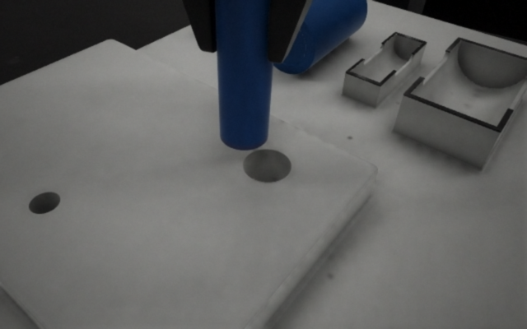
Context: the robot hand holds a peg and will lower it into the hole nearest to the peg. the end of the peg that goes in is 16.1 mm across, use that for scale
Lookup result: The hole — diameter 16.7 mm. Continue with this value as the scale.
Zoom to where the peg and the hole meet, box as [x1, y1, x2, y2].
[90, 0, 380, 290]
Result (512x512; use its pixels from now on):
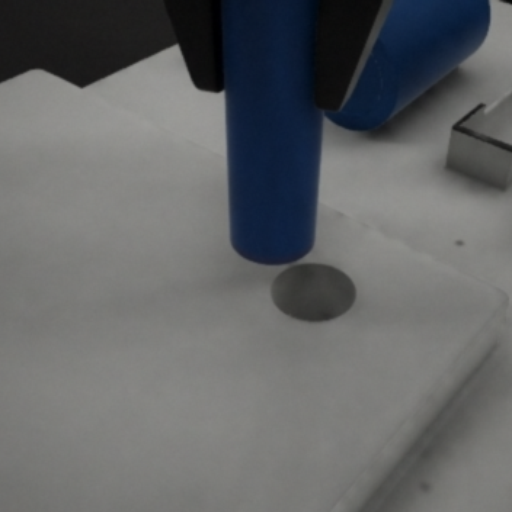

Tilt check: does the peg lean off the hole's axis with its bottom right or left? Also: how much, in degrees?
Left, 1 degree

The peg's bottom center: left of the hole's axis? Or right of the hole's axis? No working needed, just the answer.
Left

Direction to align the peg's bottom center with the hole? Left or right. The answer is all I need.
Right
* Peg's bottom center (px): (272, 238)
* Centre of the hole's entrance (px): (313, 290)
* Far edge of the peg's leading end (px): (274, 211)
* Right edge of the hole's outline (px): (356, 291)
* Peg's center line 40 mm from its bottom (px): (273, 34)
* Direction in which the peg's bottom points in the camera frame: [-0.03, 0.72, 0.70]
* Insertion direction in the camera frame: [-0.03, 0.73, 0.68]
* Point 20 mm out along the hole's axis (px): (316, 210)
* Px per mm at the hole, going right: 5.0
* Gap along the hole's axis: 12.8 mm
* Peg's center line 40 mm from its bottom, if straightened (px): (271, 32)
